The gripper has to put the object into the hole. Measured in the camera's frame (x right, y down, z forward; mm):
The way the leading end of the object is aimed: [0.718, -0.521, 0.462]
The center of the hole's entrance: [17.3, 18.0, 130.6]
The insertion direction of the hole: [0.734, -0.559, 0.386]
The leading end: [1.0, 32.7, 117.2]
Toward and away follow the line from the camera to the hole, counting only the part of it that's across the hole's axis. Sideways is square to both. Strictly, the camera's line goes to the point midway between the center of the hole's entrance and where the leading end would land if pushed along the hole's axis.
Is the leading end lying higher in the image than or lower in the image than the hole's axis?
lower

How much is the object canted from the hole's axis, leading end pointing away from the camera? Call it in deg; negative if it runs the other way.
5

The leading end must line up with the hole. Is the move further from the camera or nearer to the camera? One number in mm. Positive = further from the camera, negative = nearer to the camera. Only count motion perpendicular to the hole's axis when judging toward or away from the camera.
3.4
